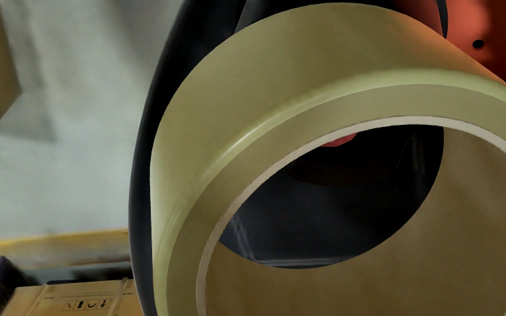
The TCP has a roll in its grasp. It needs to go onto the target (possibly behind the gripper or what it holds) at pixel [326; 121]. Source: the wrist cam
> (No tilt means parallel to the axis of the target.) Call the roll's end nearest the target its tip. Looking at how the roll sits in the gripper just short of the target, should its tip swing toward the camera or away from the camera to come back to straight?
Its tip should swing 11° toward the camera.
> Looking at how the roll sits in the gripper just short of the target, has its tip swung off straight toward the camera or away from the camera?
Its tip has swung 11° away from the camera.
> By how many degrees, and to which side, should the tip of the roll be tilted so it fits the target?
19° to the right
